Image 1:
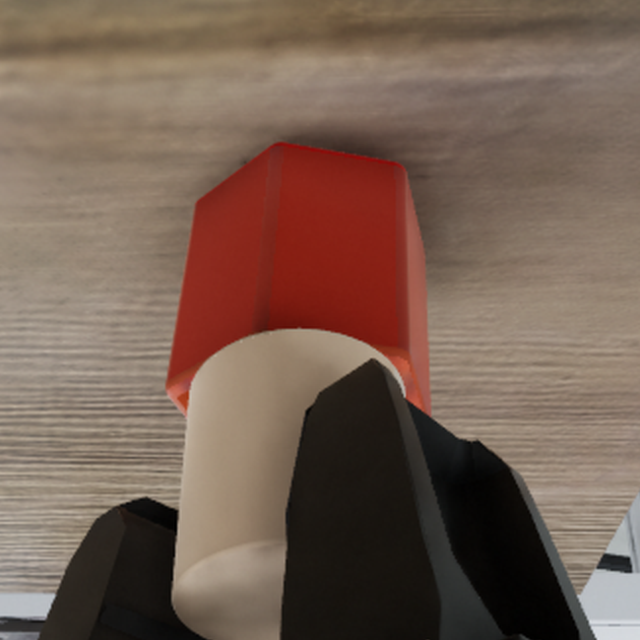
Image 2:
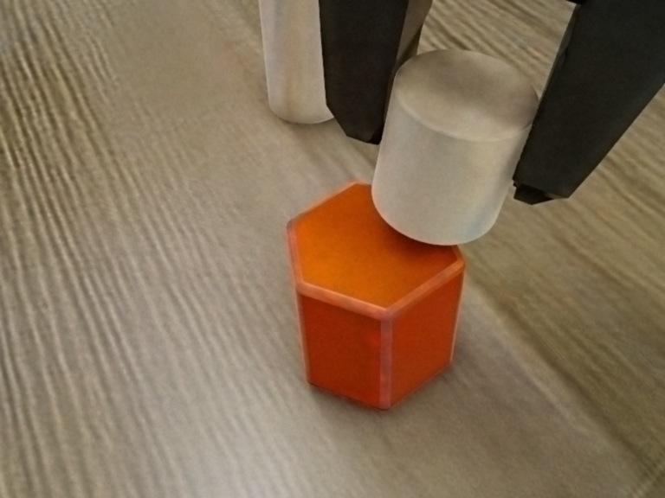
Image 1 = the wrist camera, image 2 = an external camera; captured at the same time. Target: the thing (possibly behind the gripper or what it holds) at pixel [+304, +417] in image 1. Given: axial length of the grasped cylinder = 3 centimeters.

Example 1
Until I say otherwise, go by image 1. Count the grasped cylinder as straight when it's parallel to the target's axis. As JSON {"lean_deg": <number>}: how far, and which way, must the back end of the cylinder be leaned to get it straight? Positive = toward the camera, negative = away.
{"lean_deg": -6.8}
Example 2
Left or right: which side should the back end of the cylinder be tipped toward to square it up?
Left
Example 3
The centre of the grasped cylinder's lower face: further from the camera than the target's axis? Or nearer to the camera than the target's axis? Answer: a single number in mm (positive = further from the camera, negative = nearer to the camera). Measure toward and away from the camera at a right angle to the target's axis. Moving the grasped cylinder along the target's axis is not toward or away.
-15.5
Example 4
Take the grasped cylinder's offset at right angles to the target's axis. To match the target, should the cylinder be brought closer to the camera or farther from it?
Farther
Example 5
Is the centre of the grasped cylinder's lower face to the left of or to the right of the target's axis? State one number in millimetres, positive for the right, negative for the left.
-1.1
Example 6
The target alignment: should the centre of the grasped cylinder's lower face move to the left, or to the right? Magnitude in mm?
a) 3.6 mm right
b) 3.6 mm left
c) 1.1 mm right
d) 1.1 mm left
c
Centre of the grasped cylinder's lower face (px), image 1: (298, 400)
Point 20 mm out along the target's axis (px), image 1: (298, 538)
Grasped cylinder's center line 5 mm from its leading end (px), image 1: (298, 430)
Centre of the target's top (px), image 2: (373, 241)
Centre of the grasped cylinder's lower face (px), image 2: (434, 198)
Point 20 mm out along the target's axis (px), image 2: (373, 175)
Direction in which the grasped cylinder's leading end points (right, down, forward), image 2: [-0.09, 0.66, 0.75]
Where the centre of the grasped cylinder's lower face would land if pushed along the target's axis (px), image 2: (432, 218)
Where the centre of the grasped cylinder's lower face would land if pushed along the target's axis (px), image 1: (300, 359)
